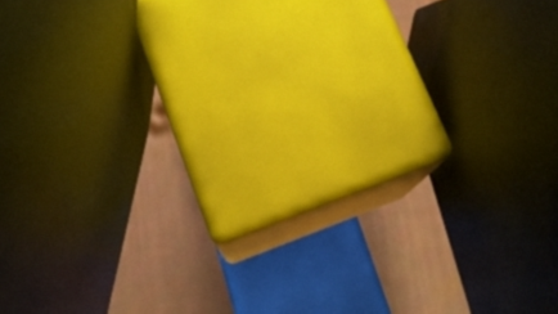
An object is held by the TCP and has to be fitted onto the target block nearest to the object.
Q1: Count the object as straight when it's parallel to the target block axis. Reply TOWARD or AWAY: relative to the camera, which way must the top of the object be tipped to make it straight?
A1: AWAY
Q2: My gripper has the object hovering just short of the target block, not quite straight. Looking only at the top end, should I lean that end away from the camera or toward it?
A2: Away from the camera.
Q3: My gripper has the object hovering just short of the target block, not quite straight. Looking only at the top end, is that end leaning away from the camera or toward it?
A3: Toward the camera.
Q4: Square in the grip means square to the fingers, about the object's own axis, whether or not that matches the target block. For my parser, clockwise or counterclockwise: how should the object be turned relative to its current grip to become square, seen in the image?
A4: clockwise
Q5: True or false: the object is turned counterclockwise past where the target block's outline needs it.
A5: True
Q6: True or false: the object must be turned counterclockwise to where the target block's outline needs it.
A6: False
